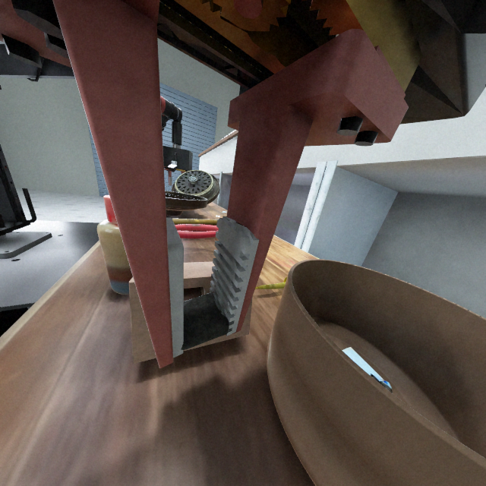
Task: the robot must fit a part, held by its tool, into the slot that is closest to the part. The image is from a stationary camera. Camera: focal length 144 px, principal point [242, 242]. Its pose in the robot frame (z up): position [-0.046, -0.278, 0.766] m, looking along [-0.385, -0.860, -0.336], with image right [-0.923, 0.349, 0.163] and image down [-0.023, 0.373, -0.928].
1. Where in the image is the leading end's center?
[194, 300]

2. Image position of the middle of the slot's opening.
[188, 294]

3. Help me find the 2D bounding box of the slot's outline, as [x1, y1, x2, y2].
[169, 286, 205, 302]

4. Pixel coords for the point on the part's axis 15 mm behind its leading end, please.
[202, 324]

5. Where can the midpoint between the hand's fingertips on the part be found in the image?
[198, 322]

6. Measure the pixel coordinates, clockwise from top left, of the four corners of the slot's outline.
[169, 290], [205, 286], [204, 297], [169, 302]

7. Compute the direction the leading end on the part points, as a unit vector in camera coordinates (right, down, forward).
[-0.46, -0.26, 0.85]

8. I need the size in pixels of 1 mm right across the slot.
2.1

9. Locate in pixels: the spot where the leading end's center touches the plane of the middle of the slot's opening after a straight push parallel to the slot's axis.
[193, 289]

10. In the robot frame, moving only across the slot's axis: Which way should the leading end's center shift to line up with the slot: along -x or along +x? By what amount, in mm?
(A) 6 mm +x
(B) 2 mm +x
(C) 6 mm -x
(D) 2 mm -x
B

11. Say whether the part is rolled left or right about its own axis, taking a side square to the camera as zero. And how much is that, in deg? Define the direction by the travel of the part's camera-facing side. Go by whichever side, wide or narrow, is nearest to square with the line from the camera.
11 deg right

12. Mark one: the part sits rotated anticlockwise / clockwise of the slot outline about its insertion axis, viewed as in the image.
anticlockwise

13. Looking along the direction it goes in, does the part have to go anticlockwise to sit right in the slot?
No

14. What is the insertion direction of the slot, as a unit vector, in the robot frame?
[0.00, -0.98, -0.20]

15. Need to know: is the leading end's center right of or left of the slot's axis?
right

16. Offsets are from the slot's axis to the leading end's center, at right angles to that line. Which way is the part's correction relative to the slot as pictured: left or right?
Left

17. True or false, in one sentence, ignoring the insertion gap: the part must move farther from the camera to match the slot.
True, it must move farther from the camera.

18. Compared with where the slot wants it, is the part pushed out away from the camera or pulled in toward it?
Pulled in

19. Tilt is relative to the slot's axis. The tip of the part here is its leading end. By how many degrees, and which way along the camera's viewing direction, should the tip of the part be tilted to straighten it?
6° away from the camera

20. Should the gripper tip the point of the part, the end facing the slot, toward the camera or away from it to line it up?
Away from it

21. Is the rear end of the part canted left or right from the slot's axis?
right

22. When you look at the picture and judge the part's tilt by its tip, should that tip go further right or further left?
The tip should go further right.

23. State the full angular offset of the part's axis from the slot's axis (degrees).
8
